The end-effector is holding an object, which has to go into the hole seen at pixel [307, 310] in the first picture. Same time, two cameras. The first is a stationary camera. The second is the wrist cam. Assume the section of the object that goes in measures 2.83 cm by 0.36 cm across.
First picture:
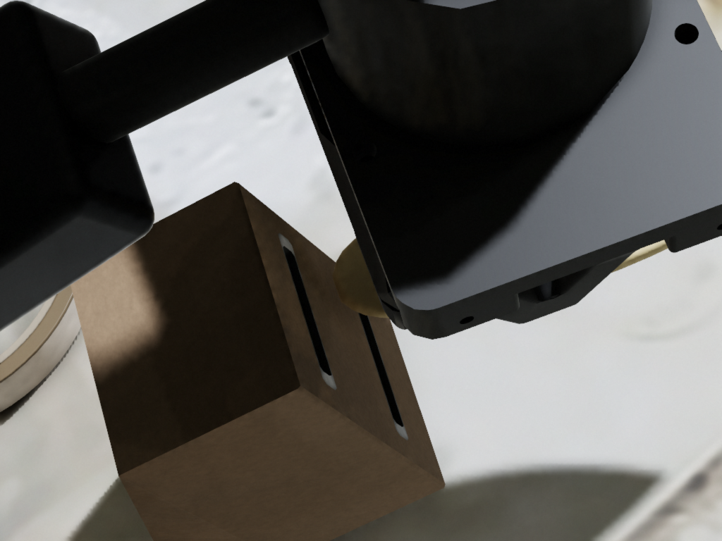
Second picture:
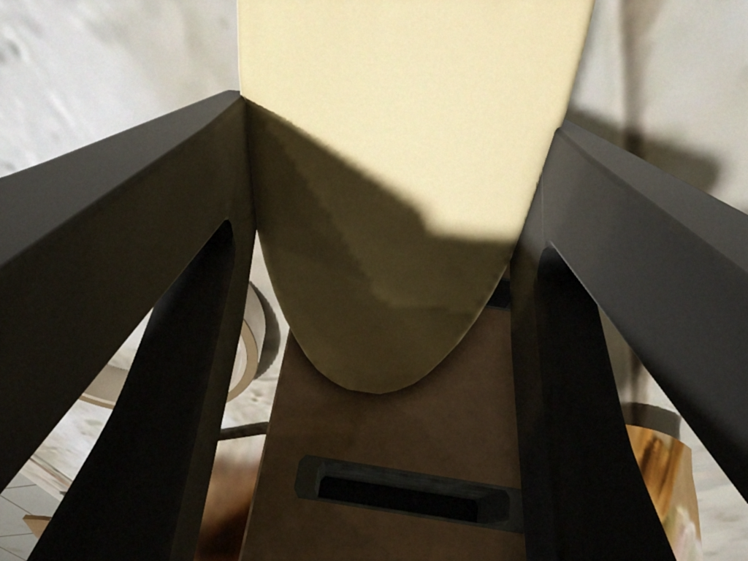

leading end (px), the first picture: [336, 288]
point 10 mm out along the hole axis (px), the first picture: [349, 289]
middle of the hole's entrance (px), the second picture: [412, 493]
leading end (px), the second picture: [364, 384]
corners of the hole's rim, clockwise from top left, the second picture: [319, 460], [510, 491], [508, 527], [313, 496]
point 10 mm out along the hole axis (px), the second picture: [422, 488]
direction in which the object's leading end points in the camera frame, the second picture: [-0.08, 0.71, 0.70]
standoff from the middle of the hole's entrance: 3 mm
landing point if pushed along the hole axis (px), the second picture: [363, 388]
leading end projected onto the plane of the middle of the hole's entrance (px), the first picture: [325, 293]
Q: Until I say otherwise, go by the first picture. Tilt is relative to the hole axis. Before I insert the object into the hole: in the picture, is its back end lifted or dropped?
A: Dropped
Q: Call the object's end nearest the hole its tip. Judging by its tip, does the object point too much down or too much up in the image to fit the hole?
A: up
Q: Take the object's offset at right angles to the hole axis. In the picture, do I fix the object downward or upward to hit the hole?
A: Fix it downward in the picture.
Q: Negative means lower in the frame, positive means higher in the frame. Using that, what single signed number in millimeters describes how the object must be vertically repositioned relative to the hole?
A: -1 mm
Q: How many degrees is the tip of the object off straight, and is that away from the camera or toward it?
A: 19.3°, toward the camera
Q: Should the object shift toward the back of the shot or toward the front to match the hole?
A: Toward the front
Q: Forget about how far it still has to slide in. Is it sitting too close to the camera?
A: No
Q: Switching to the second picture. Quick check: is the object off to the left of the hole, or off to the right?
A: It's off to the left.
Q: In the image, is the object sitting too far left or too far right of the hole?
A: Left
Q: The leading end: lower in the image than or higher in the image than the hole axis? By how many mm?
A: higher, 16 mm
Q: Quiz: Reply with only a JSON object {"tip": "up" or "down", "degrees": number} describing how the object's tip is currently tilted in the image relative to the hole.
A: {"tip": "down", "degrees": 21.0}
